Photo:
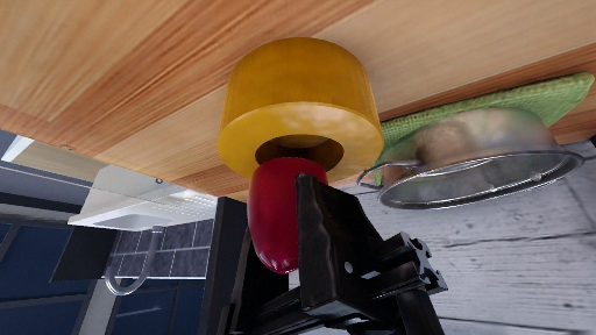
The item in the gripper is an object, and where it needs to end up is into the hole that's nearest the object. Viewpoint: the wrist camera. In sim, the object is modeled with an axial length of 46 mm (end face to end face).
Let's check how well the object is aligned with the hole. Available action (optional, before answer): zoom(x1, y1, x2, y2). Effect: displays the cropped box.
zoom(150, 60, 380, 290)
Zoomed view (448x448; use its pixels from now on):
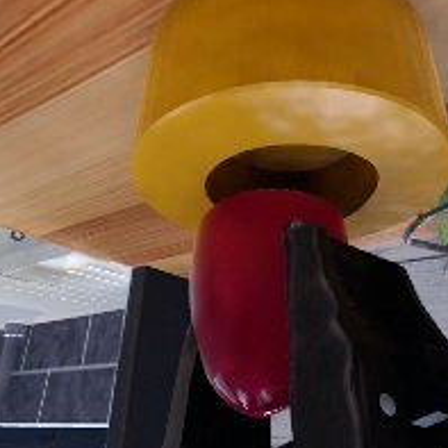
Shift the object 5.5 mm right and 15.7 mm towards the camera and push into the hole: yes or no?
No. Tilt the object's rear end 20° away from the camera, pivoting on its leading end. Then make that move, and slide it straight in.
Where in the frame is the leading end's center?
(273, 244)
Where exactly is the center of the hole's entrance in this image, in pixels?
(293, 193)
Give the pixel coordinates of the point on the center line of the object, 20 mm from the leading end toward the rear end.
(274, 307)
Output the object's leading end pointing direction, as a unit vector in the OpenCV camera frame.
[-0.05, -0.69, 0.72]
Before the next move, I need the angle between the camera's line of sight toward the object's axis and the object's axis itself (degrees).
49
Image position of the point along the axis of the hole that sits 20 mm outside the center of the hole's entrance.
(295, 271)
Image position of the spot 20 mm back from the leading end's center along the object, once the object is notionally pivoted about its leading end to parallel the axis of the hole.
(273, 318)
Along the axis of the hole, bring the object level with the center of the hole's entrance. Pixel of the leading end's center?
(272, 219)
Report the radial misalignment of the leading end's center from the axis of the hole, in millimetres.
16.6
